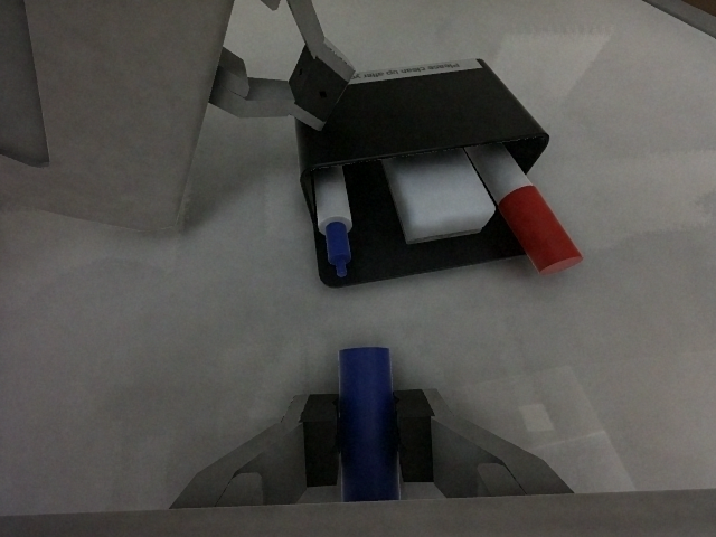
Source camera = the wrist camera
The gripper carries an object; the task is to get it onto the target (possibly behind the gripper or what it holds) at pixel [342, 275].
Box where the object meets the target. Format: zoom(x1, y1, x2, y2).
zoom(200, 200, 510, 510)
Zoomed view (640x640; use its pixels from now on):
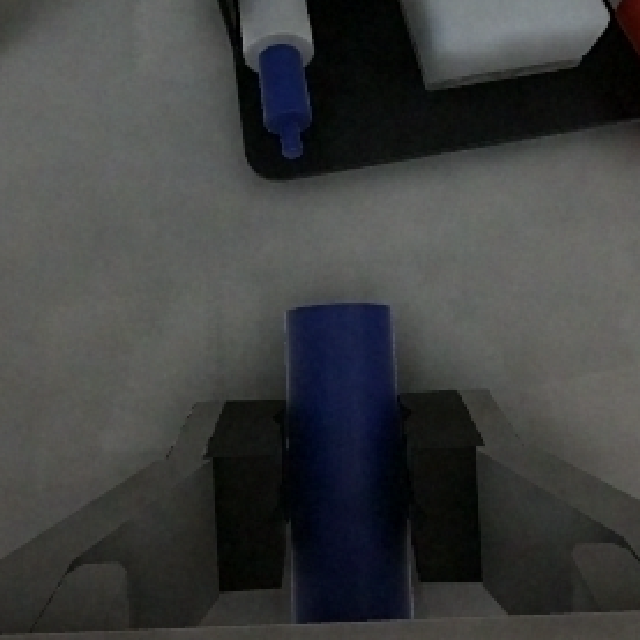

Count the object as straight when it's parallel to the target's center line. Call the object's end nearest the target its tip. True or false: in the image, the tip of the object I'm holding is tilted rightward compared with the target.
True

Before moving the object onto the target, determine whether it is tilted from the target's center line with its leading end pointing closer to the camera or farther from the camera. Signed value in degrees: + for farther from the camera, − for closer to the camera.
-1

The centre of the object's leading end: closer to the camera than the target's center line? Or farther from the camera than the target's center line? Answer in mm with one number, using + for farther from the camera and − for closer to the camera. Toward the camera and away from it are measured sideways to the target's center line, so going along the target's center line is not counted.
-7.5

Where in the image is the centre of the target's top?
(292, 155)

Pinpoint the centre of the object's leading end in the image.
(338, 311)

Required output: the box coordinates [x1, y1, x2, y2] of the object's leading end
[285, 303, 391, 317]

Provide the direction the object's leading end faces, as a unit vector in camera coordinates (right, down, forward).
[-0.04, -0.90, 0.44]

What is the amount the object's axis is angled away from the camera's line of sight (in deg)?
83°

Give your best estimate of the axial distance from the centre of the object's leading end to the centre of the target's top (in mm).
35.4 mm

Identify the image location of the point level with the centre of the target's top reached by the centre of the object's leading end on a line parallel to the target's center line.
(308, 137)

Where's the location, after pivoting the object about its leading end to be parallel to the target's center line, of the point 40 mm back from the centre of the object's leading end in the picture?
(388, 603)
